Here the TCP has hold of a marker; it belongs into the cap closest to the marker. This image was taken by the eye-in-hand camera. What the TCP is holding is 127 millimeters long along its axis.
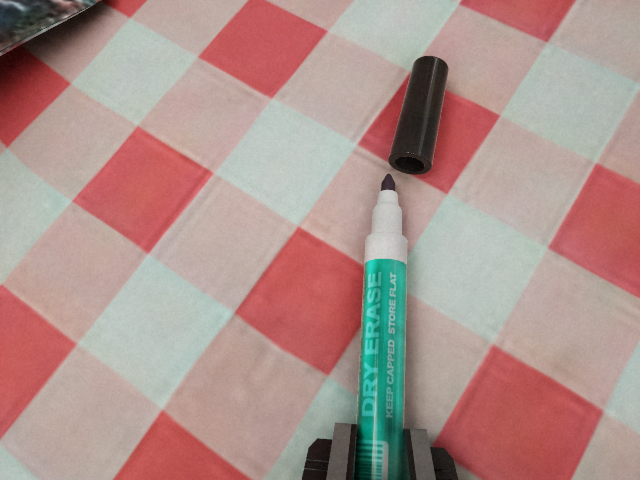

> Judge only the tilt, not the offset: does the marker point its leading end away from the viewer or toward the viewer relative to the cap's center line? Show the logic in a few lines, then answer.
If it were straight, the marker would be seen about 64° from end-on
It's seen about 61° from end-on
Its tail end leans 64 - 61 = 3° toward the viewer, so its leading end points away from the viewer
So: Away
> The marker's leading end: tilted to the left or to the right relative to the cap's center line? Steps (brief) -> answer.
Leading end at (388, 174)
50 mm back along its center line: (384, 304)
If it were straight, that would be at (358, 302)
The difference has a component of 25.1 px to the right
At about 2.96 px/mm, that's 25.1 / 2.96 = 8.5 mm
Its tail end leans asin(8.5 / 50) = 10° that way, so its leading end points to the left
So: Left
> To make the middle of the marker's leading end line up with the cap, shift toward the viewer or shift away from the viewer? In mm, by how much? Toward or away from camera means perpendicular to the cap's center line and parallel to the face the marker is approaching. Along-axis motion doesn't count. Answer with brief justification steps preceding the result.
Leading end at (388, 174), cap at (409, 164)
Gap along the axis ≈ 5.4 mm
Pushed straight in, it lands at (391, 161)
Its miss has a component of 0.8 px away from the viewer
Scale that way ≈ 1.26 px/mm
Offset = 0.8 / 1.26 = 0.6 mm
So: Toward, 0.6 mm
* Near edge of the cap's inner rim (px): (411, 157)
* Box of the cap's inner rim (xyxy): [395, 156, 424, 171]
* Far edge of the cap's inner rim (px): (407, 171)
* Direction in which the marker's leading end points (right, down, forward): [0.08, -0.92, 0.38]
